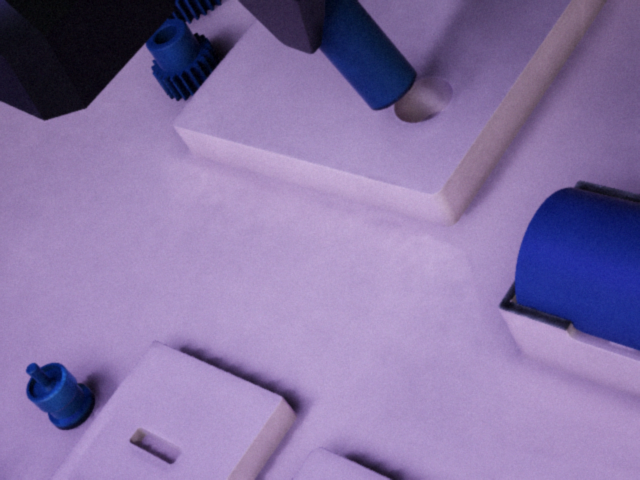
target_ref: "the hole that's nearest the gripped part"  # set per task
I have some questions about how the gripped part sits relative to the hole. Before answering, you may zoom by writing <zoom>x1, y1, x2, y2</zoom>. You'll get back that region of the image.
<zoom>240, 0, 510, 270</zoom>
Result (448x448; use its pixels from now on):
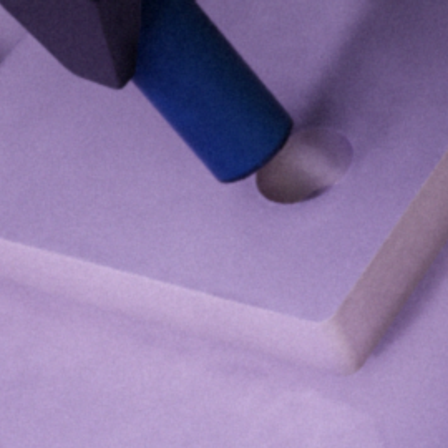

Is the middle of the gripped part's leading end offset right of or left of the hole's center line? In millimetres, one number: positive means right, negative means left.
-6.0

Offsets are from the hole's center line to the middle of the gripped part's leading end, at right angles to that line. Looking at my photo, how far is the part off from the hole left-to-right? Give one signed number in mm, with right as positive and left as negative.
-6.0 mm

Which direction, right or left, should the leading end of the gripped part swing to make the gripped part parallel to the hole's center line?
Left

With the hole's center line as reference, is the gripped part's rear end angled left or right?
Left

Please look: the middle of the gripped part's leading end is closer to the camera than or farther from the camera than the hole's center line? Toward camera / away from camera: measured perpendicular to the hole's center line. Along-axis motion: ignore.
Closer

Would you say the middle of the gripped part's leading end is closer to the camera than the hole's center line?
Yes

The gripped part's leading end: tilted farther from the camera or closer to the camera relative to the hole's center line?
Closer

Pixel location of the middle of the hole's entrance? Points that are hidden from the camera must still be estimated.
(303, 165)

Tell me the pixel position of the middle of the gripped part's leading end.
(255, 150)

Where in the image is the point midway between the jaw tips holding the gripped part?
(137, 43)

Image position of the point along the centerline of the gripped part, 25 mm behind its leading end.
(161, 39)

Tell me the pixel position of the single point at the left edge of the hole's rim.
(257, 188)

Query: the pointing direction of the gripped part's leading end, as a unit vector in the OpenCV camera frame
[0.63, 0.65, 0.43]

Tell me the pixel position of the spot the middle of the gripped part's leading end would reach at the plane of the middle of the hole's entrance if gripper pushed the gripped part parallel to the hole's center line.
(280, 198)

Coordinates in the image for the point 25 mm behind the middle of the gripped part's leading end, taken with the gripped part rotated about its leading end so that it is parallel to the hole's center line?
(199, 38)
